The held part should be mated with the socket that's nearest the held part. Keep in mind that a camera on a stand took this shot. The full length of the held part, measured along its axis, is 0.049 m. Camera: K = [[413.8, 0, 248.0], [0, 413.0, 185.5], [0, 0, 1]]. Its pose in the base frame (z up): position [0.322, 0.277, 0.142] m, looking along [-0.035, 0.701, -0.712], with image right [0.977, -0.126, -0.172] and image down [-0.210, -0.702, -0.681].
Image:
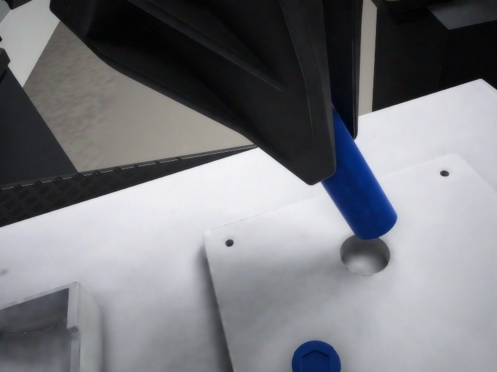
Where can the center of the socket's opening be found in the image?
(364, 253)
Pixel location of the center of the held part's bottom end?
(375, 224)
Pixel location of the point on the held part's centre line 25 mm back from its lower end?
(341, 169)
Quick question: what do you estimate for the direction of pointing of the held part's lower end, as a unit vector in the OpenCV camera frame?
[0.55, 0.75, 0.36]
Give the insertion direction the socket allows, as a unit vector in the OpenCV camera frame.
[0.17, 0.68, 0.71]
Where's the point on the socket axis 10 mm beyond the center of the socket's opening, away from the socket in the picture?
(365, 236)
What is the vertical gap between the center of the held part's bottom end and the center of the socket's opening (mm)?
9 mm
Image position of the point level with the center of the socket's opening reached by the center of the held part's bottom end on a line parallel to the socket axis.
(374, 239)
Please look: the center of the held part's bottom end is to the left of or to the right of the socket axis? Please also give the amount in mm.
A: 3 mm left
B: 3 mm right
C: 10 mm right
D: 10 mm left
B
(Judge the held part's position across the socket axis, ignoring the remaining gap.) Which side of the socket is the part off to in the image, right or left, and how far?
Right, 3 mm
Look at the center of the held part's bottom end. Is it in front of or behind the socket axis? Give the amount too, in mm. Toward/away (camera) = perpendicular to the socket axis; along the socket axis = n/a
behind, 6 mm
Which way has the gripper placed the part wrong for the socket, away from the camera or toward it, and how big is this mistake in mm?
Away from the camera, 6 mm.
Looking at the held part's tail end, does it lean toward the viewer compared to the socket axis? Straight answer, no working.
no
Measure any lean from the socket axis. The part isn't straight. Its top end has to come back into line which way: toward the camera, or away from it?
toward
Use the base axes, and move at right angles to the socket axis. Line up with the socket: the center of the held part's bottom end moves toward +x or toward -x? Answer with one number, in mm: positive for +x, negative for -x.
-5
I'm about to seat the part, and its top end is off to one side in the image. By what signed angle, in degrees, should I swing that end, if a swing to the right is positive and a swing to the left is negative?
28.0°
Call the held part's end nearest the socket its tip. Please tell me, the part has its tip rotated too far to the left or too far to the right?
Too far to the right.
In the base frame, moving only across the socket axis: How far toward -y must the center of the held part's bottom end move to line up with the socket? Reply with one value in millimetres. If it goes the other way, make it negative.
5
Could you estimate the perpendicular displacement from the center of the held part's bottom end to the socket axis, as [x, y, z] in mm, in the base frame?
[-5.1, -4.6, 0.0]
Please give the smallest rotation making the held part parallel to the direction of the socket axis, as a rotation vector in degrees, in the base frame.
[20, 22, 0]
